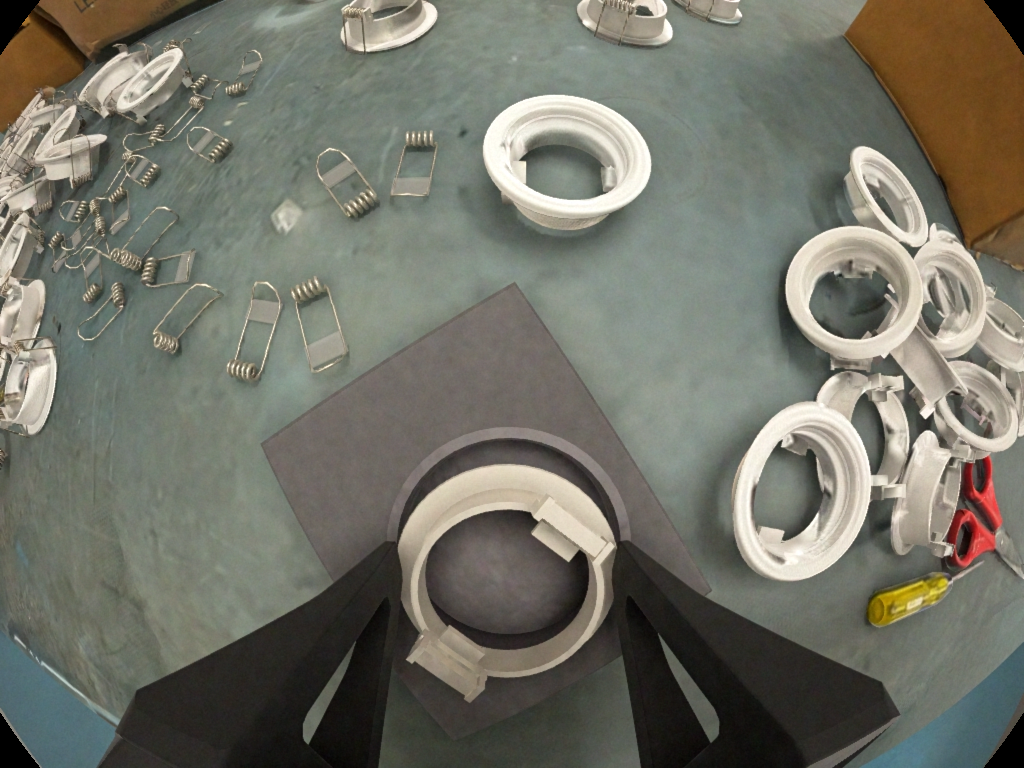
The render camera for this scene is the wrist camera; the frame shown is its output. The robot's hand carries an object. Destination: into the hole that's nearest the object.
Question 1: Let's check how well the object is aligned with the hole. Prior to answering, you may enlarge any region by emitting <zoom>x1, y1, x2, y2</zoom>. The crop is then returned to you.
<zoom>340, 350, 720, 730</zoom>
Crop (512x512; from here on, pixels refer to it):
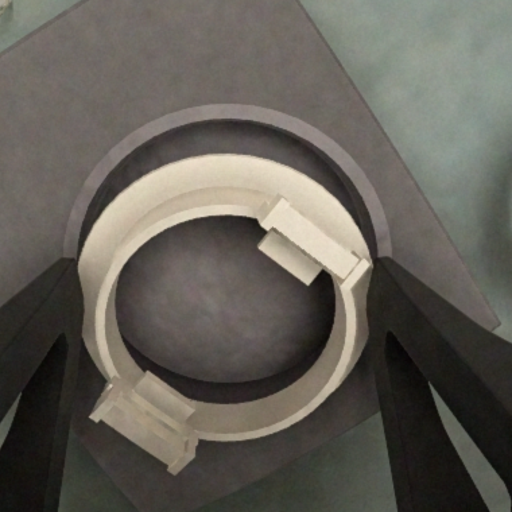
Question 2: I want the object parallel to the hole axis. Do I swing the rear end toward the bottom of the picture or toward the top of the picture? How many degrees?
1 degree up
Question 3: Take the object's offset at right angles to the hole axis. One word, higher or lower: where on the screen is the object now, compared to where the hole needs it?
lower
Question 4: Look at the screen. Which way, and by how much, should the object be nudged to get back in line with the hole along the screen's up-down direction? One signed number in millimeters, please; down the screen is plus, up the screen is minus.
-6.2 mm
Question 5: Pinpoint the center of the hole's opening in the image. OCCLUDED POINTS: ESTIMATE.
(227, 270)
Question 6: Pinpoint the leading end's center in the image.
(225, 302)
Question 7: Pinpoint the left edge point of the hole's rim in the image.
(76, 265)
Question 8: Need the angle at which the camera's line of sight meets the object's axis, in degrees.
17
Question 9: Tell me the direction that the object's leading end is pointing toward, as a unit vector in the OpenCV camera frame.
[-0.01, 0.15, 0.99]
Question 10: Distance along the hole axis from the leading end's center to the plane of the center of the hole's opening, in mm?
Unclear from nearly end-on: about 0 to 9 mm. A look from the side would help.
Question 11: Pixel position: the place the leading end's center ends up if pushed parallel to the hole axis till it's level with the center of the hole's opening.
(225, 298)
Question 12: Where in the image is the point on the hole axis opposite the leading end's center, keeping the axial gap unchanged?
(227, 273)
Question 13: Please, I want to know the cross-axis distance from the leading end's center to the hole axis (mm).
6.2
